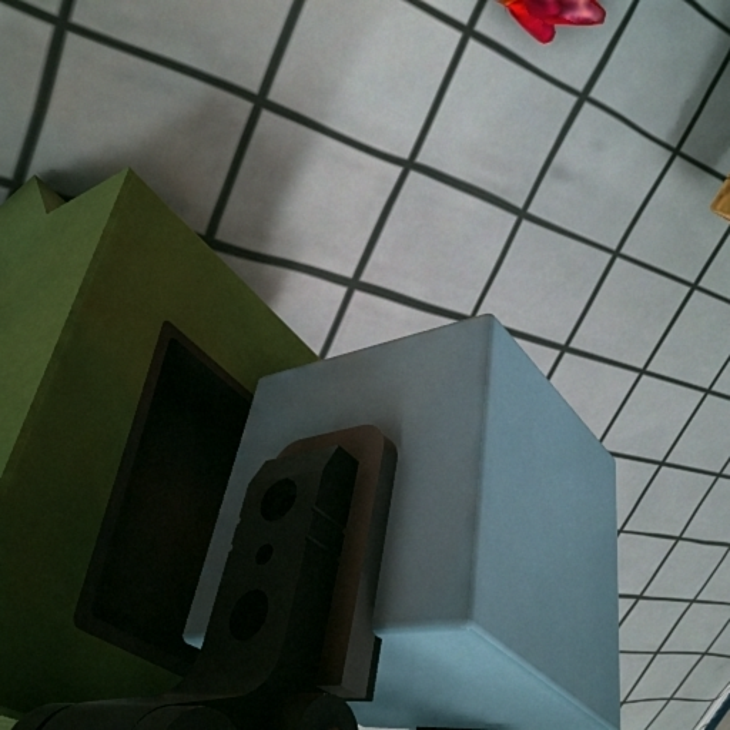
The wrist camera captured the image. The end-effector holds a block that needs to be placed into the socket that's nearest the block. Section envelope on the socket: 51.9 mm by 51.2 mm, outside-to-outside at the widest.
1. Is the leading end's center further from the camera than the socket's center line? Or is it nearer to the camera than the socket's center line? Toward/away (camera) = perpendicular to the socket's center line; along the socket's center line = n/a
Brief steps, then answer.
Leading end at (310, 553), socket at (237, 526)
Gap along the axis ≈ 4.6 mm
Pushed straight in, it lands at (290, 557)
Its miss has a component of 46.1 px further from the camera
Scale that way ≈ 3.26 px/mm
Offset = 46.1 / 3.26 = 14.1 mm
Answer: Further

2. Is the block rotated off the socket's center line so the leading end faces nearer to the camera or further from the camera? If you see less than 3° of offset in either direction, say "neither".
Further

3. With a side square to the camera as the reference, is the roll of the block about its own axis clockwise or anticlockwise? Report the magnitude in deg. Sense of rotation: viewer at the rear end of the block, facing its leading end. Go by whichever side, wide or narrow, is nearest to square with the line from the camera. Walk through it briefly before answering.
Across its leading end, its midline runs from (280, 692) to (335, 439)
Square to the camera, that would run from (323, 694) to (298, 423)
So it's rolled about 27° clockwise
Answer: Clockwise, 27°

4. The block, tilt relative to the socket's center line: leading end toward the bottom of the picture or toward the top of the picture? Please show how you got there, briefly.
Leading end at (310, 553)
50 mm back along its center line: (557, 525)
If it were straight, that would be at (562, 495)
The difference has a component of 26.0 px toward the bottom of the picture
At about 6.5 px/mm, that's 26.0 / 6.5 = 4.0 mm
Its rear end leans asin(4.0 / 50) = 5° that way, so its leading end points toward the top of the picture
Answer: Up
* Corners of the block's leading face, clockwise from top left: (257, 375), (399, 492), (362, 728), (175, 645)
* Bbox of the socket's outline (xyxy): [87, 335, 329, 718]
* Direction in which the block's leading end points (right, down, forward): [-0.80, 0.22, 0.55]
